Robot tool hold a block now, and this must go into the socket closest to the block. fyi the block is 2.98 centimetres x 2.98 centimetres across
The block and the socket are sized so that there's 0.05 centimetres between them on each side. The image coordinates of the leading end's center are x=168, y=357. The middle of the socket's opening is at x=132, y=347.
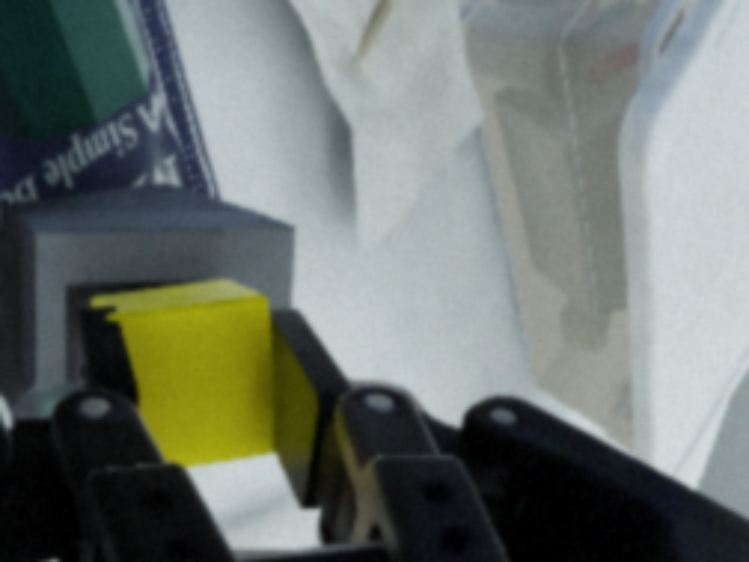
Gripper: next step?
Swing the block's back end 5° to the right and 6° toward the bottom of the picture, pivoting on its leading end. Turn it 7° clockwise, as seen from its back end. Shift the block 4 mm to the left and 3 mm toward the bottom of the picture. Then slide it straight in.
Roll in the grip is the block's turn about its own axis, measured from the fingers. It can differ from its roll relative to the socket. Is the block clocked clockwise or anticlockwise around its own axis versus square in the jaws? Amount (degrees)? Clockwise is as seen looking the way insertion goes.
Anticlockwise, 7°
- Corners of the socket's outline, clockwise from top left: x=65, y=284, x=198, y=280, x=194, y=407, x=65, y=414
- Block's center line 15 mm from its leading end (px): x=181, y=371
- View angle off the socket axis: 20°
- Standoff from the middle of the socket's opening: 19 mm
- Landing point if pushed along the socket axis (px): x=147, y=333
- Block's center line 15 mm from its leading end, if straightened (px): x=187, y=378
